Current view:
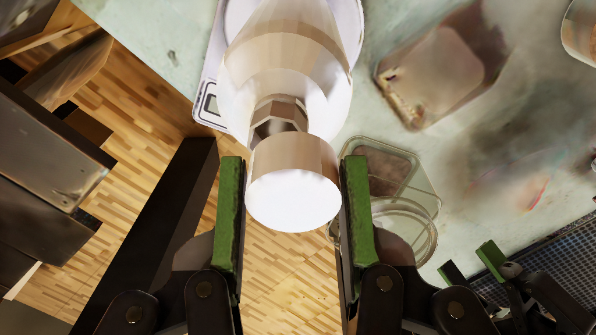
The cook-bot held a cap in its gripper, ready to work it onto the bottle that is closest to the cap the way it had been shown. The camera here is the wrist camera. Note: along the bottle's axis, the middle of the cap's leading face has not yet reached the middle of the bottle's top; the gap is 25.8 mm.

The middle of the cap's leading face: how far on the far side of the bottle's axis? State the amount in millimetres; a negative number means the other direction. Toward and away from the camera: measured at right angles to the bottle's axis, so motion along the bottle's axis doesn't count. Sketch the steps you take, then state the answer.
Leading end at (293, 165), bottle at (276, 143)
Gap along the axis ≈ 25.8 mm
Pushed straight on, it lands at (295, 133)
Its miss has a component of 12.4 px nearer to the camera
Scale that way ≈ 2.0 px/mm
Offset = 12.4 / 2.0 = 6.2 mm
Answer: -6.2
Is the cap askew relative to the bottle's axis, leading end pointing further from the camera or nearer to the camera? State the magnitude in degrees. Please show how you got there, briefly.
If it were straight, the cap would be seen about 33° from end-on
It's seen about 45° from end-on
Its tail end leans 45 - 33 = 12° further from the camera, so its leading end points nearer to the camera
Answer: 12 deg nearer
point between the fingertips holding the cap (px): (293, 170)
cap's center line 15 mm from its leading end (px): (293, 195)
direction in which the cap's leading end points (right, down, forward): [0.00, -0.71, 0.71]
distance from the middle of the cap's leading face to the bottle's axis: 9.9 mm
